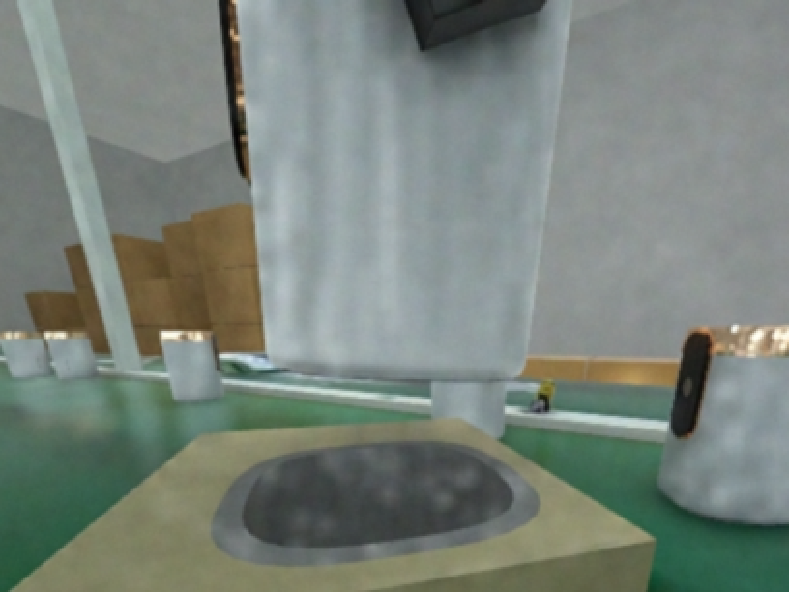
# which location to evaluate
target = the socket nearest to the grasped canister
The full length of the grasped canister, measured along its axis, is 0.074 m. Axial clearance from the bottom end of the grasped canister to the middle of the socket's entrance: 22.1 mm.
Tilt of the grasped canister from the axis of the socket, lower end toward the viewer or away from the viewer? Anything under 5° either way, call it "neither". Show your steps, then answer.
If it were straight, the grasped canister would be seen about 85° from end-on
It's seen about 85° from end-on
Its rear end leans 85 - 85 = 0°
So: neither

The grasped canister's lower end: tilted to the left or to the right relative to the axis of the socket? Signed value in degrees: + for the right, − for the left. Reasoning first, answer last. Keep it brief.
Lower end at [395, 366]
50 mm back along its center line: [401, 64]
If it were straight, that would be at [383, 65]
The difference has a component of 18.3 px to the right
At about 5.94 px/mm, that's 18.3 / 5.94 = 3.1 mm
Its rear end leans asin(3.1 / 50) = 4° that way, so its lower end points to the left
So: -4

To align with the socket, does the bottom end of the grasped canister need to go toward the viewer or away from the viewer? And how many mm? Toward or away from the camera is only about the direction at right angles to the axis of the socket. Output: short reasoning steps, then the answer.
Lower end at [395, 366], socket at [380, 480]
Gap along the axis ≈ 22.1 mm
Pushed straight in, it lands at [399, 464]
Its miss has a component of 15.0 px away from the viewer
Scale that way ≈ 1.55 px/mm
Offset = 15.0 / 1.55 = 9.7 mm
So: 9.7 mm toward

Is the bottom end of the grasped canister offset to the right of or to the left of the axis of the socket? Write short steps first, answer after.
Lower end at [395, 366], socket at [380, 480]
Gap along the axis ≈ 22.1 mm
Pushed straight in, it lands at [399, 464]
Its miss has a component of 19.6 px to the right
Scale that way ≈ 4.62 px/mm
Offset = 19.6 / 4.62 = 4.2 mm
So: Right

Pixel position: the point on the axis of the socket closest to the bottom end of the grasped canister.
[374, 371]
